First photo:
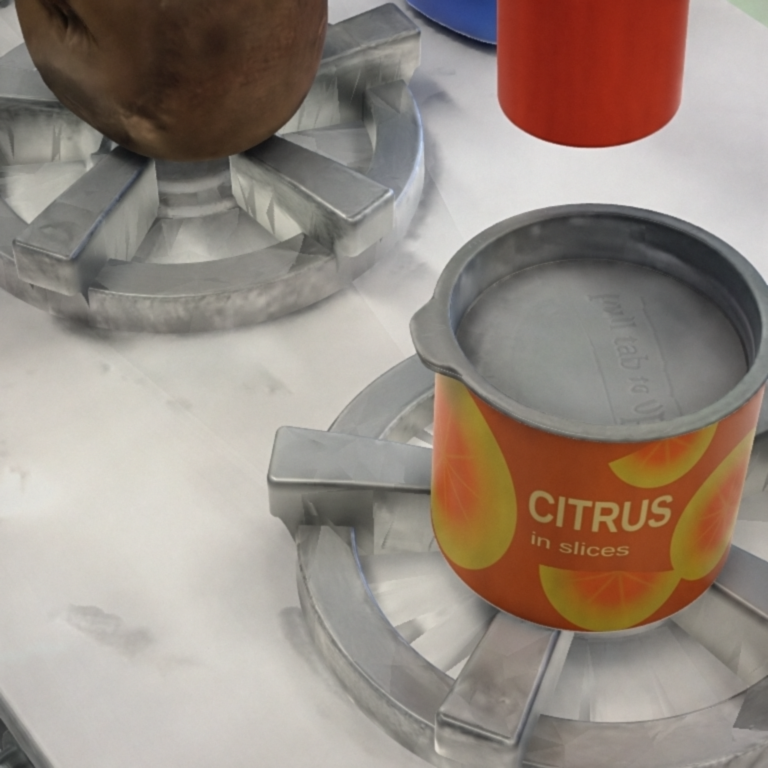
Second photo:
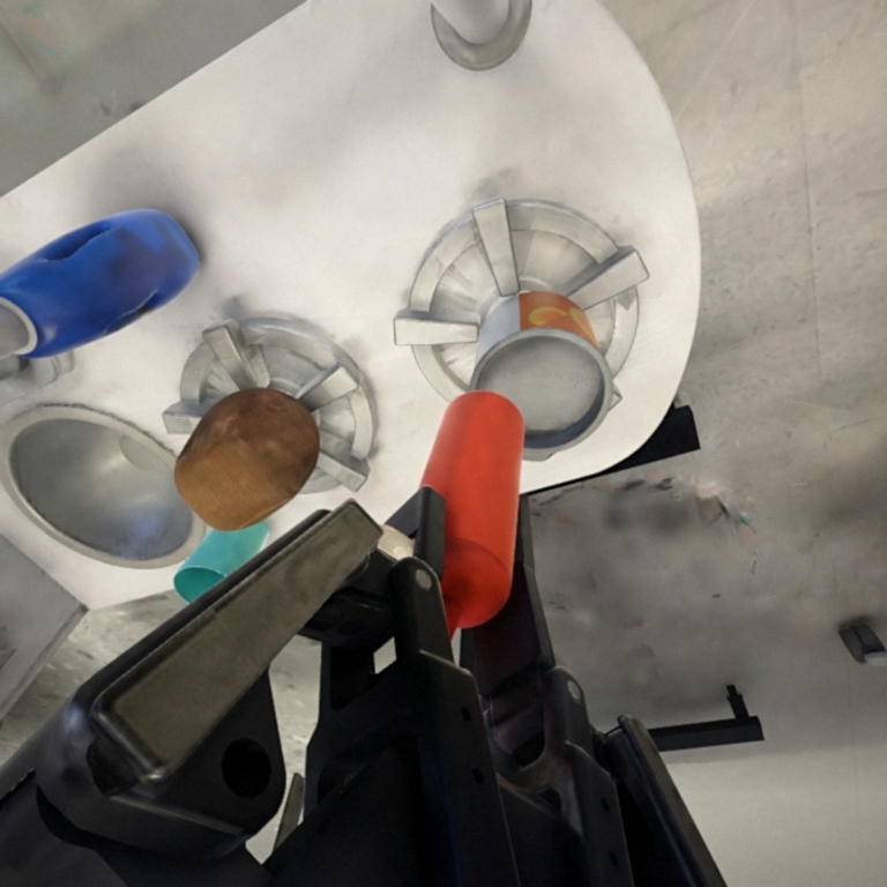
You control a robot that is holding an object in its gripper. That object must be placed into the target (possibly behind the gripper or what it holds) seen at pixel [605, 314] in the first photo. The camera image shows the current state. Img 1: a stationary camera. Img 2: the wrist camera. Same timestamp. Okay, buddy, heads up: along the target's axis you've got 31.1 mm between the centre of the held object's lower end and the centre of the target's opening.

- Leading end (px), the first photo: (588, 101)
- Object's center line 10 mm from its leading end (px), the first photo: (590, 54)
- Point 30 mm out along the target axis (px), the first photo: (619, 192)
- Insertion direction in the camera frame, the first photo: [0.00, 0.70, 0.72]
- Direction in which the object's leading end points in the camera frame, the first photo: [0.04, 0.75, 0.66]
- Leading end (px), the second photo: (483, 425)
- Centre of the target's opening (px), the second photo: (539, 395)
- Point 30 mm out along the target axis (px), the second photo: (544, 430)
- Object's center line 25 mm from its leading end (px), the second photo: (475, 460)
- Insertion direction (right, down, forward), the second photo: [0.09, -0.55, 0.83]
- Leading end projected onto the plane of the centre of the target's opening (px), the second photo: (485, 389)
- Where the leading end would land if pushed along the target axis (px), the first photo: (576, 226)
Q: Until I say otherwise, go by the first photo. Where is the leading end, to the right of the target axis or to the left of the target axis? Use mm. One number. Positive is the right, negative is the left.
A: -7.3
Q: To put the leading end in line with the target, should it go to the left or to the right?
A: Right
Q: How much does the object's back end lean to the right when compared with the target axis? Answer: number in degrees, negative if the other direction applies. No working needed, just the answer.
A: -2.8
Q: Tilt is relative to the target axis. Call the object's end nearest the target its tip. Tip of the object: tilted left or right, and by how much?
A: Right by 2.8°
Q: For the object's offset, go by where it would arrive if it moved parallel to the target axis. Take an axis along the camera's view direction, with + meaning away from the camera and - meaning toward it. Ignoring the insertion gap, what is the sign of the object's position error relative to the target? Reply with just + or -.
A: +
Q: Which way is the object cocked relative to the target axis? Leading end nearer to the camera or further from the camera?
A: Nearer
